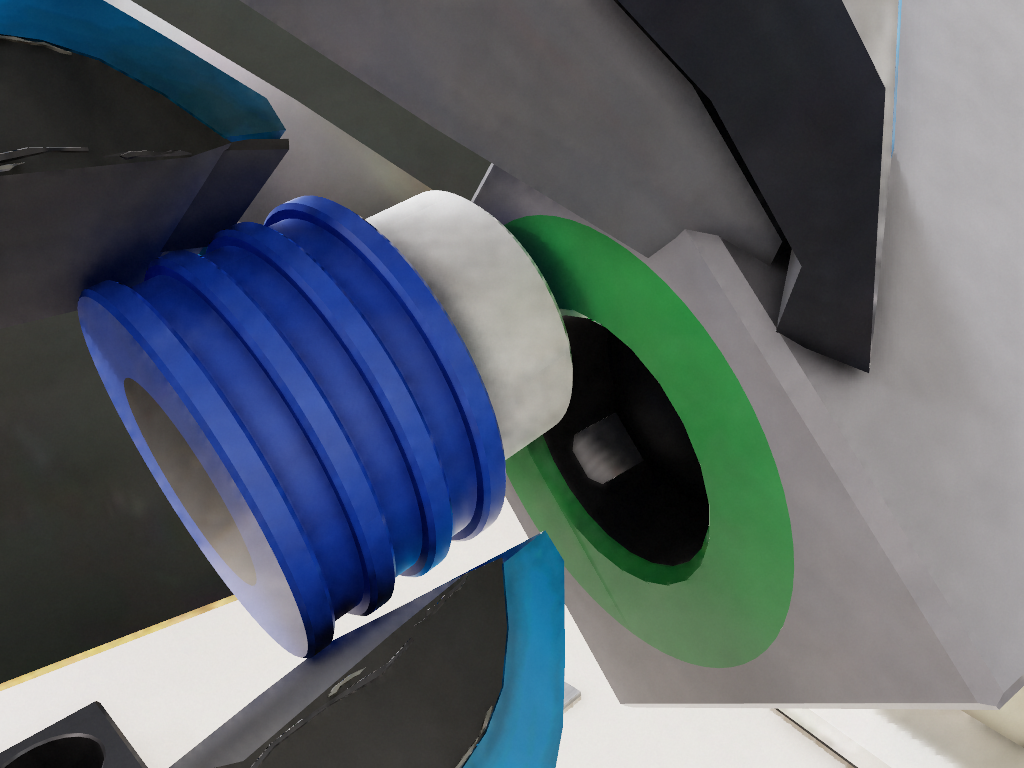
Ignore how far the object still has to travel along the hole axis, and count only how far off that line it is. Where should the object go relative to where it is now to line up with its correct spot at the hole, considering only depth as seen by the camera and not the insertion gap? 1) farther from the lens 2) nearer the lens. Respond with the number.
2
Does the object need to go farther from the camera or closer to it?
Closer to the camera, by 2.6 mm.
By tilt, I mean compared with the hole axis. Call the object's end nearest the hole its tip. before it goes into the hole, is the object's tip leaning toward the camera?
no
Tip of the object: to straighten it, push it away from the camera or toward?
Toward
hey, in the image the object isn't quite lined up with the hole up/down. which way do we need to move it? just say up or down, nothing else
down
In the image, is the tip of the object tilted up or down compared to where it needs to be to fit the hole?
up
